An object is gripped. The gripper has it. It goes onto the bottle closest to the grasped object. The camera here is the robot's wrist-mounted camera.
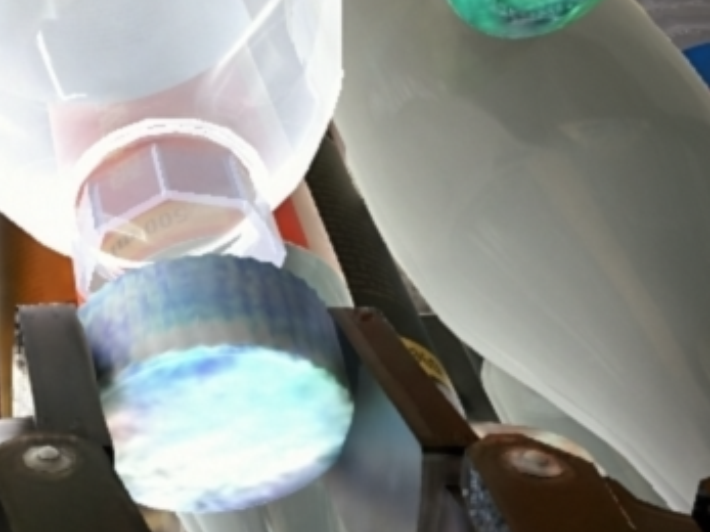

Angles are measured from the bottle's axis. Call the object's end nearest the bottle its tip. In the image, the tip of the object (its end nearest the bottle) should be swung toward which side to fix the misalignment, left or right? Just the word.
left
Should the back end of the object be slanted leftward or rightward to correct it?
It should be slanted rightward.
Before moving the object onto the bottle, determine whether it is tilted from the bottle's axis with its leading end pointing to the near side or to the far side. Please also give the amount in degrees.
Near side, 7°
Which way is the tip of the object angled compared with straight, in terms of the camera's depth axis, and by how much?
Toward the camera, 7°
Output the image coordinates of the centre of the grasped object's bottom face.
(195, 343)
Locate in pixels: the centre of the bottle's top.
(180, 271)
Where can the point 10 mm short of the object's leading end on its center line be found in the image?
(207, 408)
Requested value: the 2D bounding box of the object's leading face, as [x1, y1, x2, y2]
[62, 251, 330, 423]
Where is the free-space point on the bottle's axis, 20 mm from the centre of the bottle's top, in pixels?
(207, 378)
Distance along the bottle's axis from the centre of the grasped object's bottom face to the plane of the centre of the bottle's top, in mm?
13.8 mm
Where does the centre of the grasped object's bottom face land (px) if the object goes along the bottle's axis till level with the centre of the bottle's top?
(178, 271)
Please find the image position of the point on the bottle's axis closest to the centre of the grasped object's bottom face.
(198, 343)
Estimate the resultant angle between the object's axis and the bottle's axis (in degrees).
8°
